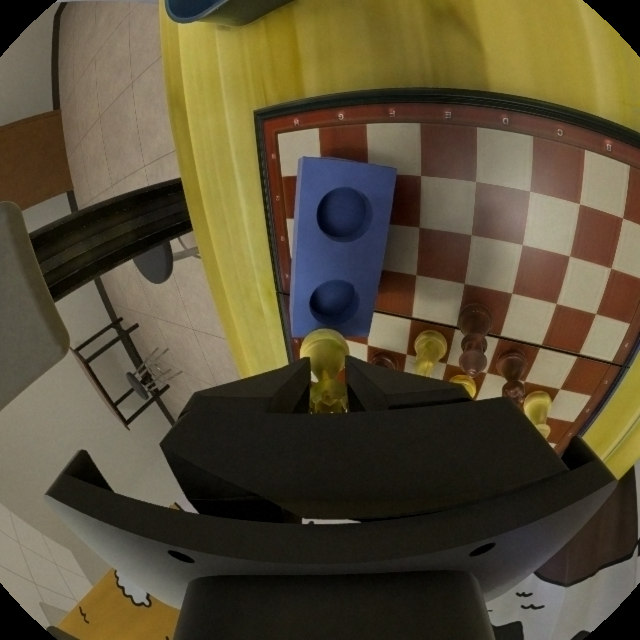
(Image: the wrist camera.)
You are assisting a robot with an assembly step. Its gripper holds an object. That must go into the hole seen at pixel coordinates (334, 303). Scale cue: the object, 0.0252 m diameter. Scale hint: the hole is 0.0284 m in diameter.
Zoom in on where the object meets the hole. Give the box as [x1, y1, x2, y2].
[230, 270, 430, 470]
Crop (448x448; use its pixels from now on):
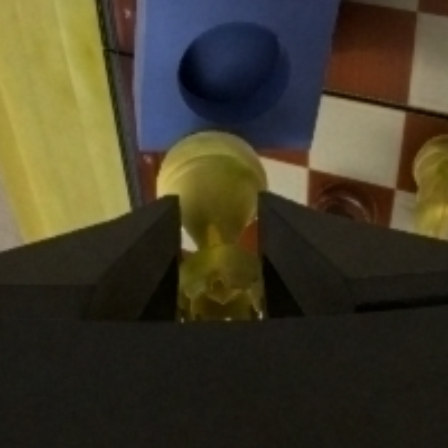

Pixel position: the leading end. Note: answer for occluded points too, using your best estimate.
[210, 170]

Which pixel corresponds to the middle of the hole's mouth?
[234, 74]

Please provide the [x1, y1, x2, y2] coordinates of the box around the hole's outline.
[177, 21, 290, 124]

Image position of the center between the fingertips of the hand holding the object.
[219, 220]

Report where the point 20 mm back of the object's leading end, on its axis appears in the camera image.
[216, 228]

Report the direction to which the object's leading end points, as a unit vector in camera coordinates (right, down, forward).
[-0.04, -0.54, 0.84]

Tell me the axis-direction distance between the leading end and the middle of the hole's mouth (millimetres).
17

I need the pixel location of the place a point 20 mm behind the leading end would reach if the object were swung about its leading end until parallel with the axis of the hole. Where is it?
[225, 224]

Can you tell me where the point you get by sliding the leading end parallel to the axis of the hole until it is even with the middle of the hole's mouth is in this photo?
[200, 132]

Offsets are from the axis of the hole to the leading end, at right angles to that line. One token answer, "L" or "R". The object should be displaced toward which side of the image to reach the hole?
R

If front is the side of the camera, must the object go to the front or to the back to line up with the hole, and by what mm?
To the front, 13 mm.

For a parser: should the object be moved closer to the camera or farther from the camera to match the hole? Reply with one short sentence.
It should be moved closer to the camera.

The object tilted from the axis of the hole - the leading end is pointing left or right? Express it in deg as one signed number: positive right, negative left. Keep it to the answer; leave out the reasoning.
6

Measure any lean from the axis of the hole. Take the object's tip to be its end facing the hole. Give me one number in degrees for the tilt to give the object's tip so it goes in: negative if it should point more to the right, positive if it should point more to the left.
+6°
